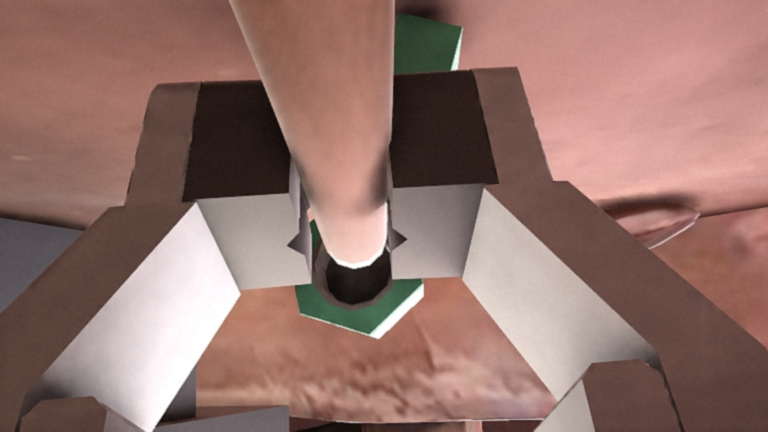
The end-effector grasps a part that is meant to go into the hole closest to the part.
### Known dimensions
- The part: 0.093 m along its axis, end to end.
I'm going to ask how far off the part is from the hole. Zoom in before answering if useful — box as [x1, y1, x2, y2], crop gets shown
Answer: [240, 130, 470, 360]
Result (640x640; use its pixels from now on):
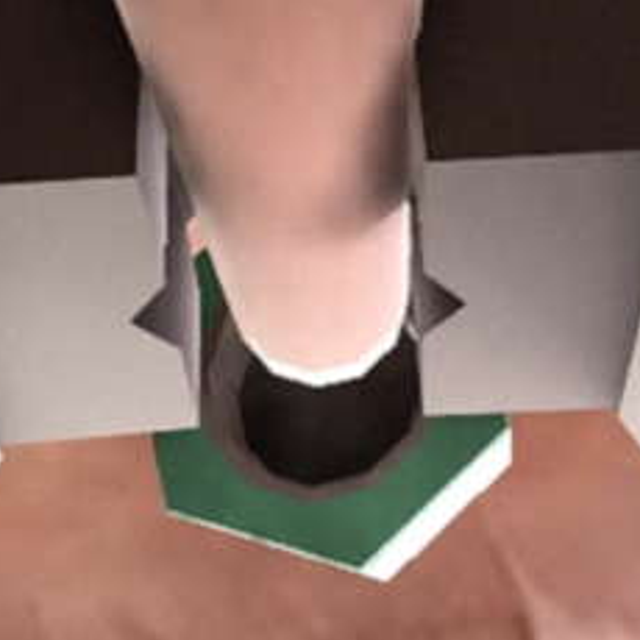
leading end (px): (321, 296)
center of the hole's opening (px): (315, 371)
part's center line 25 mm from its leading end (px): (306, 241)
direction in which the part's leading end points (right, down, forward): [-0.02, 0.15, 0.99]
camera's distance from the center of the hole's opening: 12.4 cm

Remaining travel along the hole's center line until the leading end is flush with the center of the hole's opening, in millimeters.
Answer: Unclear when looking along the axis: probably 14 to 28 mm. A look from the side would help.
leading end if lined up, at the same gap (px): (284, 329)
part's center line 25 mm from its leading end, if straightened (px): (266, 200)

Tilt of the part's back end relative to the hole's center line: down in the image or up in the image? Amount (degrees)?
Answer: 5 degrees down

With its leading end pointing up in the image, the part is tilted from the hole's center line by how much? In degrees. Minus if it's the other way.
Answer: 5

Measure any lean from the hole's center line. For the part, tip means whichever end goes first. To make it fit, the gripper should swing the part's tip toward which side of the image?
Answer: Right

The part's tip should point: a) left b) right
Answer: b

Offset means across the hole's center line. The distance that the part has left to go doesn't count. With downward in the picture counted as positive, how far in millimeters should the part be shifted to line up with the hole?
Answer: +2.3 mm

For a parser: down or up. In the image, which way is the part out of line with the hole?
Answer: up
